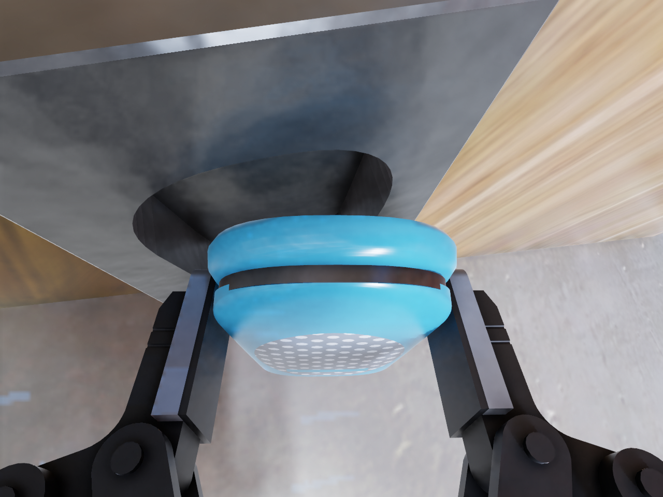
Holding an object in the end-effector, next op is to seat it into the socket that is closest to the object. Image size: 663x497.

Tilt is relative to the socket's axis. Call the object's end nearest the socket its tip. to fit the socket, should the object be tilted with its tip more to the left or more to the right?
left

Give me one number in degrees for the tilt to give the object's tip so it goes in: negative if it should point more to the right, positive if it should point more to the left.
+14°

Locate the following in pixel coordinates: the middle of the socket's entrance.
(277, 238)

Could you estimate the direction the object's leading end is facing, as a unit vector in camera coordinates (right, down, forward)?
[-0.01, -0.95, 0.32]

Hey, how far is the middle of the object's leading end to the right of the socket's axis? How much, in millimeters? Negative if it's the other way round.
12

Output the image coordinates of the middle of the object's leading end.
(329, 266)

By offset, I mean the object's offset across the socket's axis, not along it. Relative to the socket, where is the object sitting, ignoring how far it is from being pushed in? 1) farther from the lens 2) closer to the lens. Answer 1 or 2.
1

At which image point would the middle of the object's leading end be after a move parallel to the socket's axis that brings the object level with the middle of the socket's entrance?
(320, 234)

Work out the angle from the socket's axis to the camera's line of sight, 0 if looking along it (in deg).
68

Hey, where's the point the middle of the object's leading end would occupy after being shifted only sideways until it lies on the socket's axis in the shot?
(285, 271)

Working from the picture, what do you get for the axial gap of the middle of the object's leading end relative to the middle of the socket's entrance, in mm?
10

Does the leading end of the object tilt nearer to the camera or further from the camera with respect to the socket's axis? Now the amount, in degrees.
0°

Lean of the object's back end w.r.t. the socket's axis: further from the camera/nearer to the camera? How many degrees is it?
0°

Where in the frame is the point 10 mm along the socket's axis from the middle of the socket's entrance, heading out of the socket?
(285, 272)
